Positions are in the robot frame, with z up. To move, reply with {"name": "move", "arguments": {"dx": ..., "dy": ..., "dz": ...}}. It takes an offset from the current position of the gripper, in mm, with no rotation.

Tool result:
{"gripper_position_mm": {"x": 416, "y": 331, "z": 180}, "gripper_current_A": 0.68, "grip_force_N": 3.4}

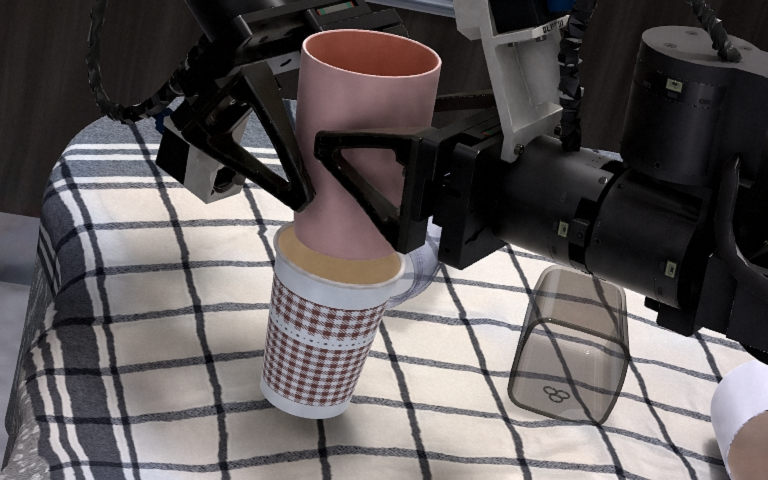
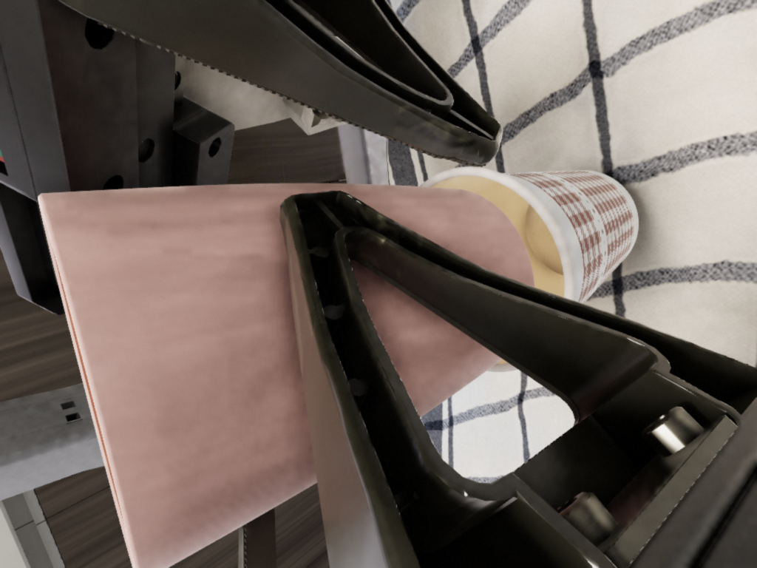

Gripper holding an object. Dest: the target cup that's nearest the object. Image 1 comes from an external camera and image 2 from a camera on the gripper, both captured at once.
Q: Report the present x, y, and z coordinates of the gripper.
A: {"x": 416, "y": 331, "z": 180}

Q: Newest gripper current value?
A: 0.68 A

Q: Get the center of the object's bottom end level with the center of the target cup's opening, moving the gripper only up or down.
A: {"name": "move", "arguments": {"dx": 0, "dy": 0, "dz": -8}}
